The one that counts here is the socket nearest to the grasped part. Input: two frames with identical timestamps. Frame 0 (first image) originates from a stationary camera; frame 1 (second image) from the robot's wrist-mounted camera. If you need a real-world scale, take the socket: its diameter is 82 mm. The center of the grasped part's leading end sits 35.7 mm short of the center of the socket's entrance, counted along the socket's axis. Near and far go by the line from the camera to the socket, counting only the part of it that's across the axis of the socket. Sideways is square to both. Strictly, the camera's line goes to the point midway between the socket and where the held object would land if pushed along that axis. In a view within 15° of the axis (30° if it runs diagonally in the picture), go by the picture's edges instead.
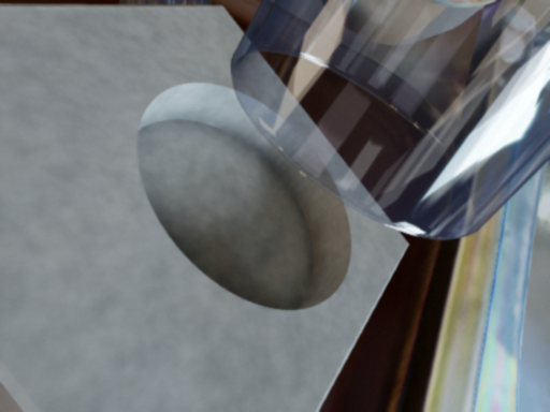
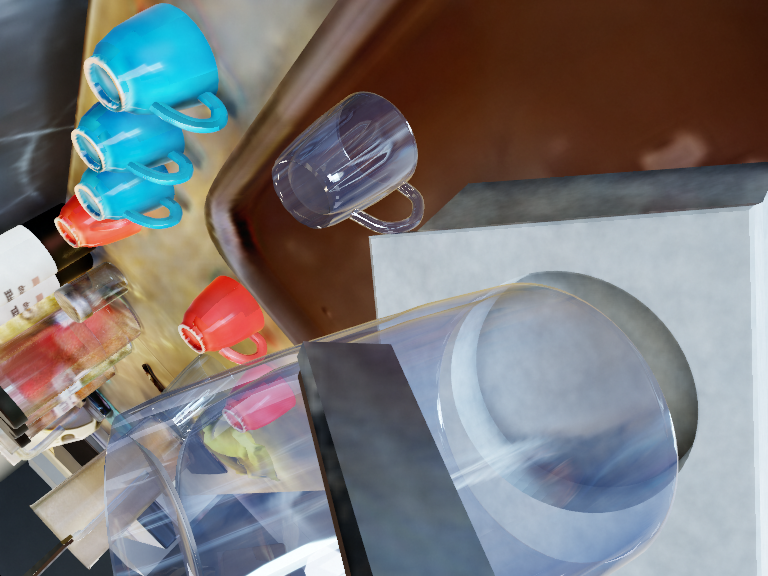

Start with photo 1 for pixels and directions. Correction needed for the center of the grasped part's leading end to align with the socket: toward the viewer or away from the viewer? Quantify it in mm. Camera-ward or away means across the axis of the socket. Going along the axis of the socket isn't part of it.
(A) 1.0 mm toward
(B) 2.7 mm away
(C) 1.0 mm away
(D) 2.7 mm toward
D

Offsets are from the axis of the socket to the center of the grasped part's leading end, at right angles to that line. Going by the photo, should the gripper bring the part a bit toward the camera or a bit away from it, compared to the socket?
A bit toward the camera, 2.7 mm.

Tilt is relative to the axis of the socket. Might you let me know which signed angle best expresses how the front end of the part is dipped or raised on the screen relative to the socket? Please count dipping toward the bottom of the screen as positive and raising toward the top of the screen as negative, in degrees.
+14.3°

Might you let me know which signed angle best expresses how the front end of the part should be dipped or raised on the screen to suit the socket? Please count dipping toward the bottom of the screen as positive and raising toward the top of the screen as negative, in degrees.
-14.3°
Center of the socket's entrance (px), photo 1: (260, 185)
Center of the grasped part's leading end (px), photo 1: (359, 132)
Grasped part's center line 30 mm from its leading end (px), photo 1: (433, 31)
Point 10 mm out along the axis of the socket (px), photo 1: (280, 168)
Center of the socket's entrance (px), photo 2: (558, 393)
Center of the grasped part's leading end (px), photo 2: (536, 422)
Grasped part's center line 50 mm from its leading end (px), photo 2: (398, 479)
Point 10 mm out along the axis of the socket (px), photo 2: (547, 402)
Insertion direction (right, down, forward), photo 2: [0.59, -0.14, 0.79]
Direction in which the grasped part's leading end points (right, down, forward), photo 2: [0.78, -0.11, 0.62]
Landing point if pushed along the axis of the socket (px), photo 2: (578, 386)
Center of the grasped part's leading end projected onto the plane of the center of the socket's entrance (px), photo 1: (277, 197)

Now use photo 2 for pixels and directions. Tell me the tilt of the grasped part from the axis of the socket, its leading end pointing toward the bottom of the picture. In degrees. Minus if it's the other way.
0.3
